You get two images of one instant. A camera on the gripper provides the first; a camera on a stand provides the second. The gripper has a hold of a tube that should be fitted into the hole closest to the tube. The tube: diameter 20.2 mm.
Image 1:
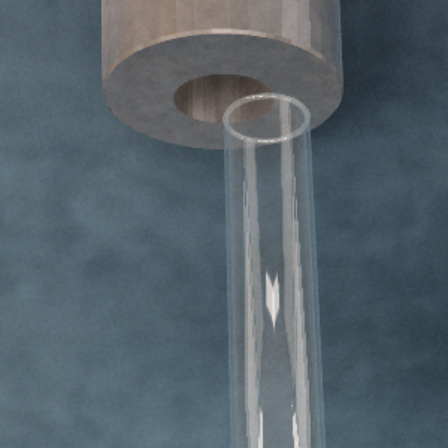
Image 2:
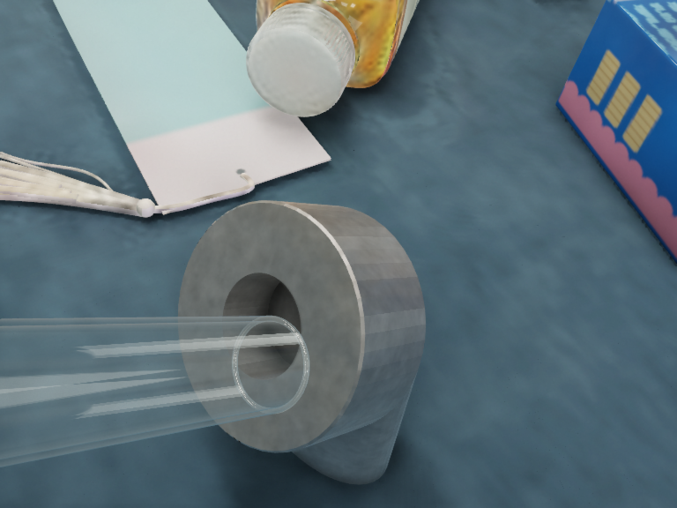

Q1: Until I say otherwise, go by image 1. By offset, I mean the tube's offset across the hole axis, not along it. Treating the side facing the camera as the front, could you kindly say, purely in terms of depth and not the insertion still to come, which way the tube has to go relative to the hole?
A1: Toward the front

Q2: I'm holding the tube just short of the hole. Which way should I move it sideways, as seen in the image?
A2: Left.

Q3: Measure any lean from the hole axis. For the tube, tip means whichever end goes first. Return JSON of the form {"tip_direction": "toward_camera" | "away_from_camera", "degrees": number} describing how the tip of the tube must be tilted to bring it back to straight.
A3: {"tip_direction": "toward_camera", "degrees": 6}
